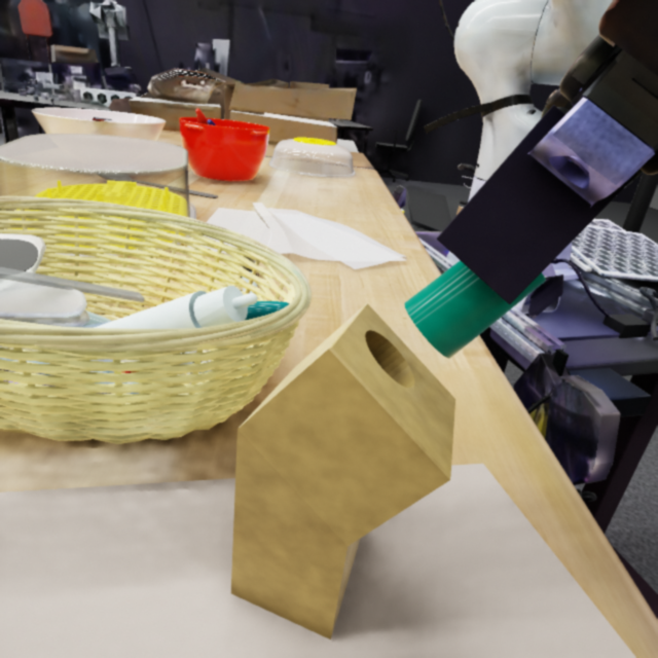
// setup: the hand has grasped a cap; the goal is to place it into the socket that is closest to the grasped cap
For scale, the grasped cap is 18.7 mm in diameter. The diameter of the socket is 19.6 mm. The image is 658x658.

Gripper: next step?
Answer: Tilt the cap's tail end 4 degrees toward the viewer, pivoting on its leading end. Then slide it straight in.
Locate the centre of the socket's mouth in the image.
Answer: (390, 358)
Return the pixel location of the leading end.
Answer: (427, 330)
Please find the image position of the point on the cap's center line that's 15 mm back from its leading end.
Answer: (473, 293)
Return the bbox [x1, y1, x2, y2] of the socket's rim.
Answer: [365, 330, 414, 387]
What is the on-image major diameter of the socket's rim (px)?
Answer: 72 px
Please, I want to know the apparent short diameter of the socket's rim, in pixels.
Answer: 24 px
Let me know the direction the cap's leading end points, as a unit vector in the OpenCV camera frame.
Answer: [-0.72, 0.62, 0.32]
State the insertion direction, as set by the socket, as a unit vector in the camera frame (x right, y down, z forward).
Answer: [-0.69, 0.62, 0.38]
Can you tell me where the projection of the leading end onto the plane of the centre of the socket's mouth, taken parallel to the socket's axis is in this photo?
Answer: (391, 359)
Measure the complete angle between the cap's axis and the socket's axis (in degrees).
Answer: 4 degrees
